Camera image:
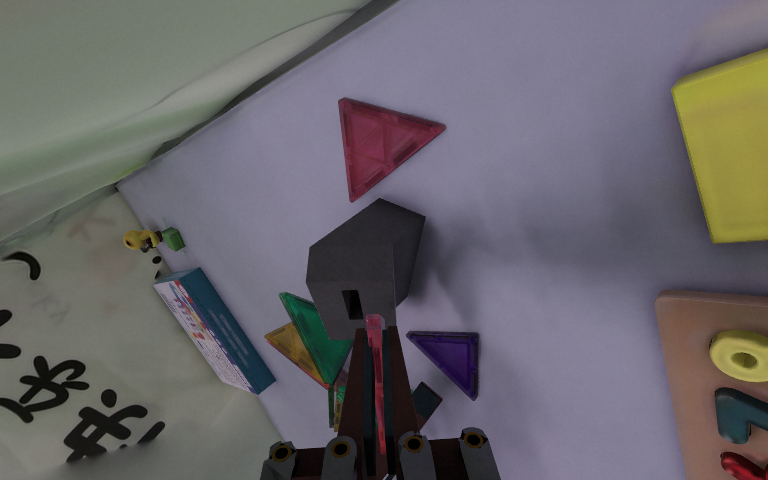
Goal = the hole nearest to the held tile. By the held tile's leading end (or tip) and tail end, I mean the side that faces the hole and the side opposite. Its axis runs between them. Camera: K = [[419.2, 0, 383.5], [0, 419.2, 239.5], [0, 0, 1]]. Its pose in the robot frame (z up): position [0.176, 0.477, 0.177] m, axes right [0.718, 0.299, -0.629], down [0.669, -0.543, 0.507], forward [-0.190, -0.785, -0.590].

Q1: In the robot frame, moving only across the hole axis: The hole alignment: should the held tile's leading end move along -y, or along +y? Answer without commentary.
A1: -y
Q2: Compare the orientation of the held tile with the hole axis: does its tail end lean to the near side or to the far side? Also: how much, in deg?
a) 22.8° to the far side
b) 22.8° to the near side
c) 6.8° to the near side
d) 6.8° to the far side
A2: b
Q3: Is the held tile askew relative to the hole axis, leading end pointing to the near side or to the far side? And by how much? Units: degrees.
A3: 22.8° to the far side
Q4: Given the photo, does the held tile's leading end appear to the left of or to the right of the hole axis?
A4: Right
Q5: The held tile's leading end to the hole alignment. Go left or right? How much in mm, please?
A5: 16 mm left
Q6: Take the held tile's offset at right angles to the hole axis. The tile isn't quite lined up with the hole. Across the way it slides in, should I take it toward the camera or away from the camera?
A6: away
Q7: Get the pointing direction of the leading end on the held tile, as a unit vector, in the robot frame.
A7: [-0.53, -0.37, -0.76]
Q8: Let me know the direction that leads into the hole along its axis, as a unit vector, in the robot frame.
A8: [-0.67, 0.00, -0.75]
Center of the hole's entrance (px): (353,305)
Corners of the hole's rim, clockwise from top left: (341,290), (357,289), (364,319), (349,319)
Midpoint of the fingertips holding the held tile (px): (378,349)
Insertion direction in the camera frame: [-0.01, -0.82, 0.57]
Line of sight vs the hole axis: 64.5°
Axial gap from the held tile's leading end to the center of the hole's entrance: 10 mm
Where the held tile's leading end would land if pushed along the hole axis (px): (379,304)
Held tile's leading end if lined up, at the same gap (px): (352,321)
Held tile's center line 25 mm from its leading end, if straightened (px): (379,361)
